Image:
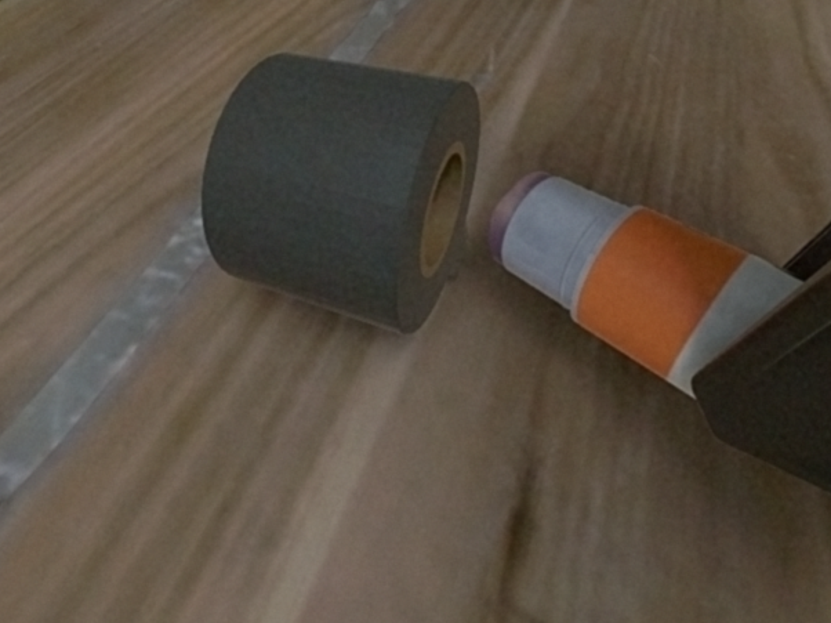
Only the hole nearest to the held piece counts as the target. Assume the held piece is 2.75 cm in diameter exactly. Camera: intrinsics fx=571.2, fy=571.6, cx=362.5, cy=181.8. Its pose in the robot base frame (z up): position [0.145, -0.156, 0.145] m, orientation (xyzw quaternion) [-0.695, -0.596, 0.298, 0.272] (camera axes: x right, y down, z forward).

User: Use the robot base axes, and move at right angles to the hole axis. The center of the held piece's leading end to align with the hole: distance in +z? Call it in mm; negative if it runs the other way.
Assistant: -0.7
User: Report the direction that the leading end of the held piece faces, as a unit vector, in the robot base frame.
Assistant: [-0.83, -0.55, -0.10]
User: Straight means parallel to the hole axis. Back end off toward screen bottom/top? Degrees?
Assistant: Toward screen bottom, 14°
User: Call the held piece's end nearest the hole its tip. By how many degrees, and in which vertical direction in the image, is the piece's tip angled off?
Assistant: 14° up
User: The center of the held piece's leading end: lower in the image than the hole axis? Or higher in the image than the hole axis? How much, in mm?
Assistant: higher, 3.0 mm
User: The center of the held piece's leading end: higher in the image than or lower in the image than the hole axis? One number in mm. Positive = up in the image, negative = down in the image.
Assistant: 3.0
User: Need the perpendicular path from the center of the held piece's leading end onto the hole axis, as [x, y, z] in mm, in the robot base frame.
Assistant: [3.0, -1.8, -0.7]
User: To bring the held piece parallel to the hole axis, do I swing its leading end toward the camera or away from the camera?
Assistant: toward
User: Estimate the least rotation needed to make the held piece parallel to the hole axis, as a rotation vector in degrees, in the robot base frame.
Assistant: [-5, 3, 25]
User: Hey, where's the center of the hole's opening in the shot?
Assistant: (444, 209)
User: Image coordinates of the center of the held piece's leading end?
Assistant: (515, 214)
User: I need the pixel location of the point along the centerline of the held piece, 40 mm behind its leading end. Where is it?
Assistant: (687, 307)
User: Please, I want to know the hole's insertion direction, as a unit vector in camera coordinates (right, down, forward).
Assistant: [-0.91, -0.22, 0.36]
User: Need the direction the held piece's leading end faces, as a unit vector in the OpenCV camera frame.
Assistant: [-0.63, -0.40, 0.66]
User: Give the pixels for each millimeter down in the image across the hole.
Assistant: 4.1
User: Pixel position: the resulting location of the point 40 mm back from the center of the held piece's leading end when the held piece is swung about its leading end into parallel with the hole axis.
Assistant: (707, 260)
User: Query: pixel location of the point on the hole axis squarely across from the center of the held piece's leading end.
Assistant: (511, 226)
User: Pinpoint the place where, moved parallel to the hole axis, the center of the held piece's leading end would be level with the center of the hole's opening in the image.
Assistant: (449, 198)
